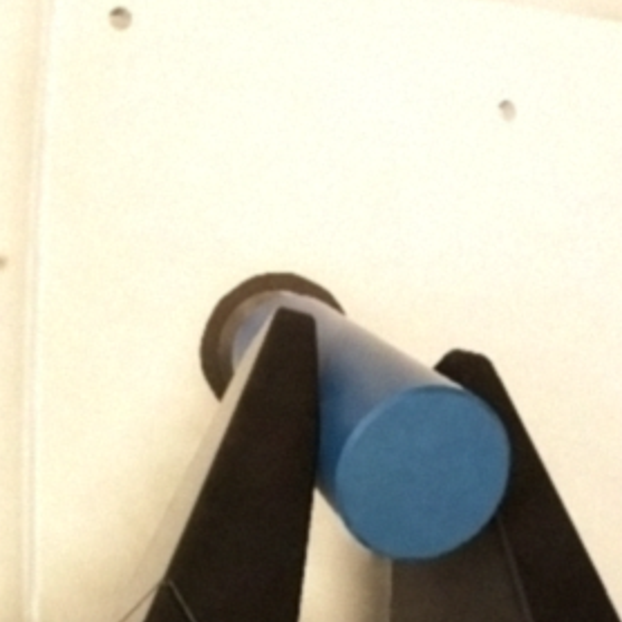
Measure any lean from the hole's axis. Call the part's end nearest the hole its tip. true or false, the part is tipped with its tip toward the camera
false
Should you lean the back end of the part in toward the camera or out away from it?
away
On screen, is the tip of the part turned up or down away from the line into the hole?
up
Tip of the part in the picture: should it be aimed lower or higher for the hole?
lower
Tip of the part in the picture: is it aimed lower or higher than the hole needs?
higher
